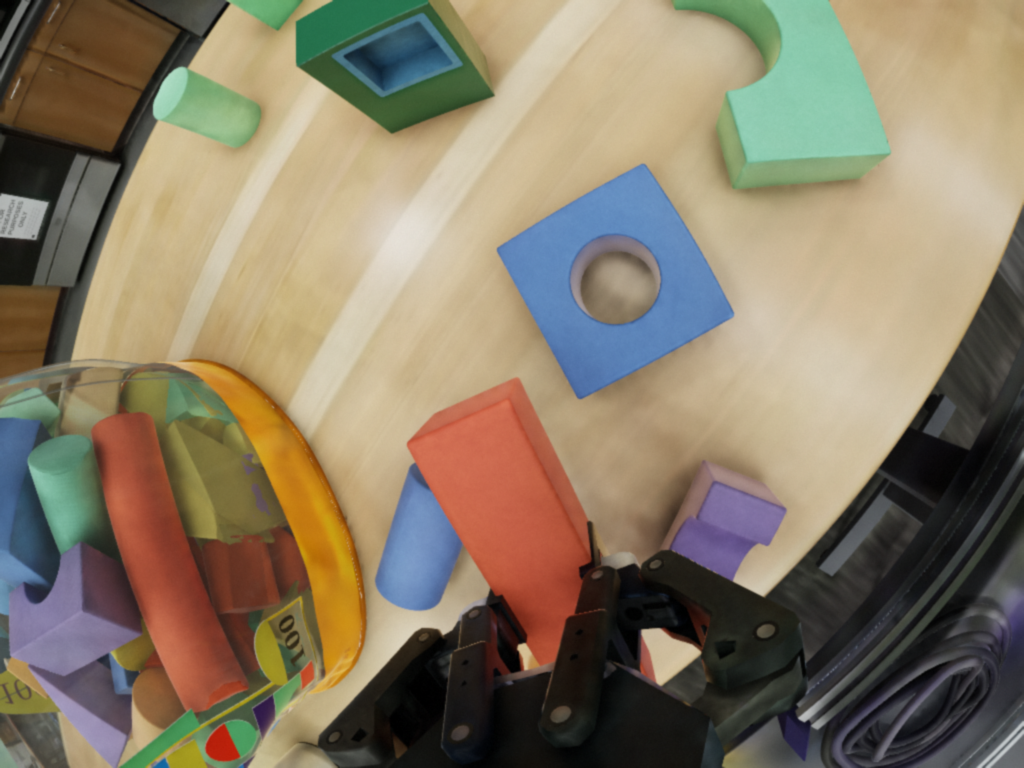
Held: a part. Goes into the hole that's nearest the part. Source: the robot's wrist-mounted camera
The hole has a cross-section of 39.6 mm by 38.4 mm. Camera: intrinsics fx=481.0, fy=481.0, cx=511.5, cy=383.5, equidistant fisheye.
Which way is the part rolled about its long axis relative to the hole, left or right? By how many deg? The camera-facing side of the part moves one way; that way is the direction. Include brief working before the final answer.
Across its leading end, its midline runs from (419, 427) to (513, 384)
Matched to the hole, that would run from (422, 425) to (512, 386)
So it's rolled about 8° right
Answer: right, 8 degrees
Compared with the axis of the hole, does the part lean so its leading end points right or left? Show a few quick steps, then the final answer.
Leading end at (465, 406)
50 mm back along its center line: (526, 526)
If it were straight, that would be at (494, 541)
The difference has a component of 34.9 px right
At about 2.74 px/mm, that's 34.9 / 2.74 = 12.7 mm
Its rear end leans asin(12.7 / 50) = 15° that way, so its leading end points left
Answer: left
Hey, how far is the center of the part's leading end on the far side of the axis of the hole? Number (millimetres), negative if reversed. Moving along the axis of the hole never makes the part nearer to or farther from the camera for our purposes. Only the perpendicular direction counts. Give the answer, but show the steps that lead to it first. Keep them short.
Leading end at (465, 406), hole at (399, 58)
Gap along the axis ≈ 160.4 mm
Pushed straight in, it lands at (398, 28)
Its miss has a component of 30.1 px towards the camera
Scale that way ≈ 1.35 px/mm
Offset = 30.1 / 1.35 = 22.3 mm
Answer: -22.3
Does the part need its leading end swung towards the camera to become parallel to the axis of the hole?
no
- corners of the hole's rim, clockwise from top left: (341, 56), (419, 20), (453, 63), (384, 91)
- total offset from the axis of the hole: 22.4 mm
